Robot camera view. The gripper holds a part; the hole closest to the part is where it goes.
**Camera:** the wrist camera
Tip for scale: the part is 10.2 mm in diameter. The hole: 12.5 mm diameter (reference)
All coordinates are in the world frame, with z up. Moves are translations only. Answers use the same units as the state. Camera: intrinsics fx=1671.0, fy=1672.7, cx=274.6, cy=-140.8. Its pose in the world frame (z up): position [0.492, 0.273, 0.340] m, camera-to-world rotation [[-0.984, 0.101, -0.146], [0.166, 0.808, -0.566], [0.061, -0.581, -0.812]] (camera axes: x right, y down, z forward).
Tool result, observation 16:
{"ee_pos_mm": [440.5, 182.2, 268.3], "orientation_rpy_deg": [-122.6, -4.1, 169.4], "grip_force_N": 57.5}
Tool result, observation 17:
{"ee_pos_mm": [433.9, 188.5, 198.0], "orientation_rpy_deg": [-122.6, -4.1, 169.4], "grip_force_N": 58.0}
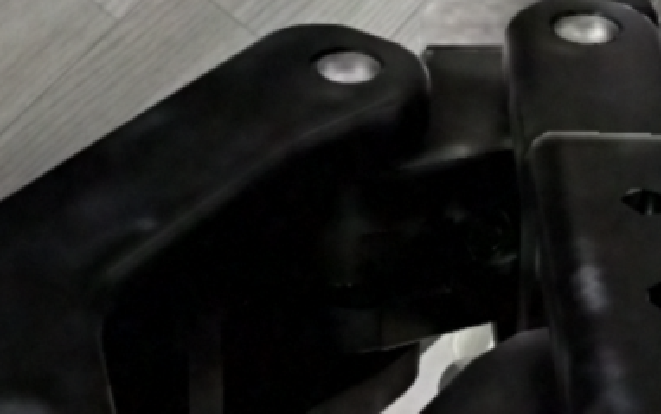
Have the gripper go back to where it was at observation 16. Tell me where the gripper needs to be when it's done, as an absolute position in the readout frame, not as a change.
[440.5, 182.2, 268.3]
